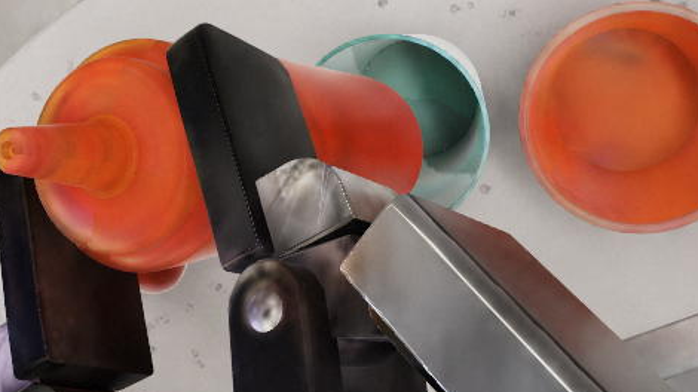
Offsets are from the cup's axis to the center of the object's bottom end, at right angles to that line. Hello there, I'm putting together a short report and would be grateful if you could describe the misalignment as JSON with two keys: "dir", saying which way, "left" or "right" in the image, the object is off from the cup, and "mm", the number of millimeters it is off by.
{"dir": "left", "mm": 7}
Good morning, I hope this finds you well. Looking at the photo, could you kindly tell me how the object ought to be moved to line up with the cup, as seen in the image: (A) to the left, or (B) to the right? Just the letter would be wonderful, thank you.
B
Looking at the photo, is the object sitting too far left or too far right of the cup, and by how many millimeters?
Too far left, 7 mm
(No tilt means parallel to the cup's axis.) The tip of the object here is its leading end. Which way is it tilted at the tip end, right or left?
right
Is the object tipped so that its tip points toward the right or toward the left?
Its tip points toward the right.
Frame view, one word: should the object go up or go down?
up
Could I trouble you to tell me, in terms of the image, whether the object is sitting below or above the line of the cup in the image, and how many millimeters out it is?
Below, 2 mm
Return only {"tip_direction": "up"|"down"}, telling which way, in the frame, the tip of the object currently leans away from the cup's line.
{"tip_direction": "down"}
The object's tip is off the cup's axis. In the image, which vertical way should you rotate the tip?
Up
